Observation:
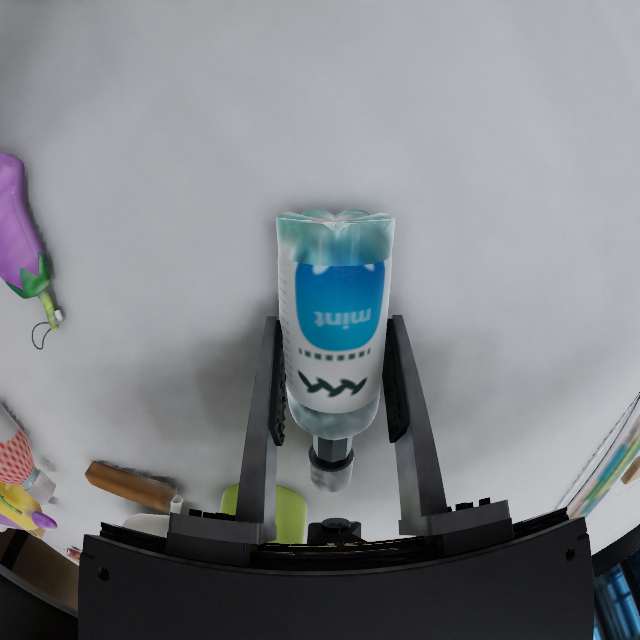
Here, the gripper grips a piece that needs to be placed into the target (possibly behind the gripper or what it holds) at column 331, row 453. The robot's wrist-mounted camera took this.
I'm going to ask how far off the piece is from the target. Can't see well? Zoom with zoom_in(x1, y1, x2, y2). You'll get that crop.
zoom_in(230, 330, 430, 530)
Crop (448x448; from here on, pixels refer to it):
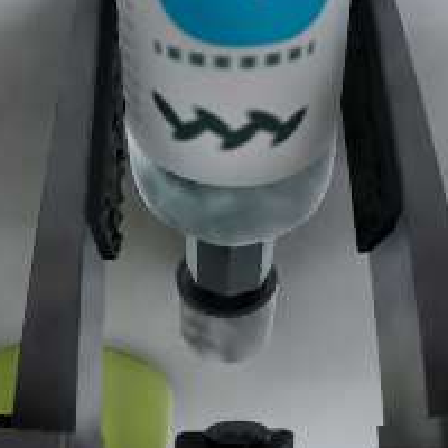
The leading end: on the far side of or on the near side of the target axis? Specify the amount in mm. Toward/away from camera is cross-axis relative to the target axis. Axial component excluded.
2 mm to the near side
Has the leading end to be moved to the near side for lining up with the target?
No
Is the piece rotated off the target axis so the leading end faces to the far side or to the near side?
Near side
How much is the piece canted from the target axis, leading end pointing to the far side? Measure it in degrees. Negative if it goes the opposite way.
-2
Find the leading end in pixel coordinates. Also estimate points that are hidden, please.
(229, 264)
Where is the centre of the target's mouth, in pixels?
(226, 277)
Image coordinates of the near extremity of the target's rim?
(225, 312)
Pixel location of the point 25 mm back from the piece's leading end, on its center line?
(231, 188)
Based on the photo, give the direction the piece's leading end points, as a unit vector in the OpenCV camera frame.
[0.01, 0.90, 0.44]
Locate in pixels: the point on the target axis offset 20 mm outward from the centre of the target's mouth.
(228, 223)
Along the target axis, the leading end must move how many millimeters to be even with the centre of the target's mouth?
7 mm
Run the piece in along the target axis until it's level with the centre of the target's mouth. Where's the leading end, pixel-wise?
(228, 283)
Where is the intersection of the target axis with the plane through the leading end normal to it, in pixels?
(227, 258)
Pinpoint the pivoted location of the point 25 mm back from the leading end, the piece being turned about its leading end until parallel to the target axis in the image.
(232, 191)
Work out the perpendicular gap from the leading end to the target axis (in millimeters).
2
